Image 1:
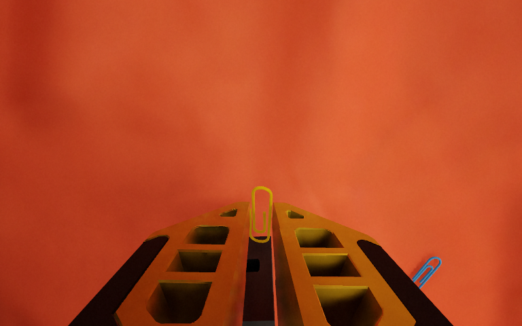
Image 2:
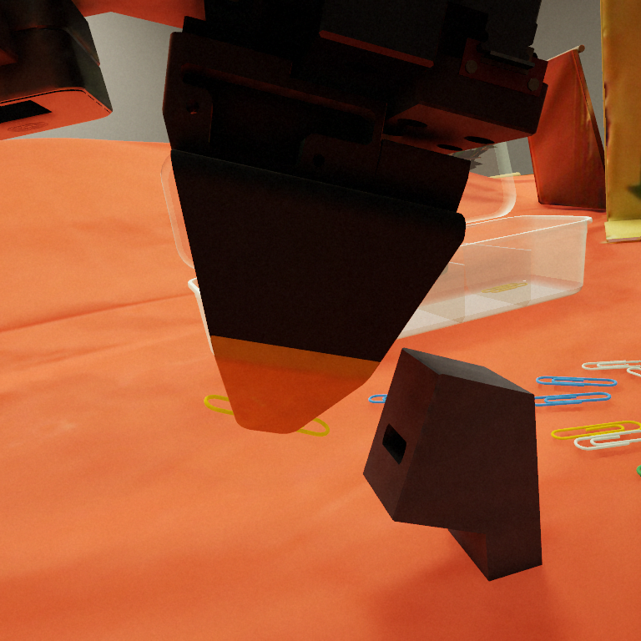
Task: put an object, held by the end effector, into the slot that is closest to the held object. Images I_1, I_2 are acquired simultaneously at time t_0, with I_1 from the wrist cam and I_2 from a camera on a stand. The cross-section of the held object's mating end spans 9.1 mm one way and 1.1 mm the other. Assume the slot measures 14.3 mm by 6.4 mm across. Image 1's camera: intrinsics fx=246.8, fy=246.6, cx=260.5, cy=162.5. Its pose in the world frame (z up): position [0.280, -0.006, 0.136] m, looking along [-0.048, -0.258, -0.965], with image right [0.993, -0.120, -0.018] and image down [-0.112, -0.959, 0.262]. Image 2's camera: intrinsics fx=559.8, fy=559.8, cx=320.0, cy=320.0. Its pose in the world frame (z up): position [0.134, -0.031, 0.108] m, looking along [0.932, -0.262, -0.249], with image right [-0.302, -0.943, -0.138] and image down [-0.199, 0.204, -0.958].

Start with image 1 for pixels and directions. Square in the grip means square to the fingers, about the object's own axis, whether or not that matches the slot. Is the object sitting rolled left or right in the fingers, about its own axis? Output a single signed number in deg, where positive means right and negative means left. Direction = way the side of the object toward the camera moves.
-10
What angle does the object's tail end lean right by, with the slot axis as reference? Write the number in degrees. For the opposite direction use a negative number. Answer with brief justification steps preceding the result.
Leading end at [259, 242]
30 mm back along its center line: [259, 195]
If it were straight, that would be at [254, 195]
The difference has a component of 4.7 px right
At about 2.77 px/mm, that's 4.7 / 2.77 = 1.7 mm
Its tail end leans asin(1.7 / 30) = 3° that way, so its leading end points left
=> 3
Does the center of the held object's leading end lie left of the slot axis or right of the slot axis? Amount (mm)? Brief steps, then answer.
Leading end at [259, 242], slot at [244, 265]
Gap along the axis ≈ 15.7 mm
Pushed straight in, it lands at [261, 260]
Its miss has a component of 17.1 px right
Scale that way ≈ 2.11 px/mm
Offset = 17.1 / 2.11 = 8.1 mm
=> right, 8.1 mm
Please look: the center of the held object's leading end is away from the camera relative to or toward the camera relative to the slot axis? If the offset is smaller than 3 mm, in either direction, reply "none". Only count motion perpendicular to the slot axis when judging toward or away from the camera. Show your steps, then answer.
Image 1: leading end at [259, 242], slot at [244, 265]
Image 2: leading end at [329, 429], slot at [393, 443]
Let g be the gap along the axis, d the offset away from image 1's camera, and s the offset to the right in image 1
s ≈ 8.1 mm
In image 1 it looks 8.0 mm out along the axis: 0.48 g + 0.88 d - 0.06 s = 8.0
In image 2 it looks 17.7 mm out along the axis: 0.9 g + 0.09 d + 0.43 s = 17.7
Solving: g = 15.7 mm, d = 1.1 mm
=> none
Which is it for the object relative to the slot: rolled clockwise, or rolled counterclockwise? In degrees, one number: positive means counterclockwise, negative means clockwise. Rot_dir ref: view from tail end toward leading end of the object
-10
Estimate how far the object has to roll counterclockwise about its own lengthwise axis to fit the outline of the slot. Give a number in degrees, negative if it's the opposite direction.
10
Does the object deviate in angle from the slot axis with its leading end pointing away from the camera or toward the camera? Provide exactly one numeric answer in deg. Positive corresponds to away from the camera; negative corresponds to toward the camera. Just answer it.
1
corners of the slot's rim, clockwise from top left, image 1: [230, 259], [259, 258], [259, 271], [229, 272]
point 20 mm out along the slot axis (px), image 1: [240, 241]
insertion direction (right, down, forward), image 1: [0.05, 0.77, 0.64]
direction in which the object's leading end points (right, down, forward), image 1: [-0.01, 0.76, 0.65]
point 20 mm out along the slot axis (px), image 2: [324, 430]
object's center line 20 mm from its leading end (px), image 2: [259, 414]
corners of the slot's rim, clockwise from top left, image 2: [388, 422], [407, 443], [400, 466], [381, 443]
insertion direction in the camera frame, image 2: [0.93, 0.23, 0.28]
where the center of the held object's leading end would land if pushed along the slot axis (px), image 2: [381, 439]
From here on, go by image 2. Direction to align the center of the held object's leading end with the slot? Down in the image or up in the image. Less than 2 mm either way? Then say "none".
none
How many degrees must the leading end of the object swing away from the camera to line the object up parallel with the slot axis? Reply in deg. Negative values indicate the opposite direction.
3
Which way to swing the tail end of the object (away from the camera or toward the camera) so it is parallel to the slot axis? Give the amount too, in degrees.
toward, 3°
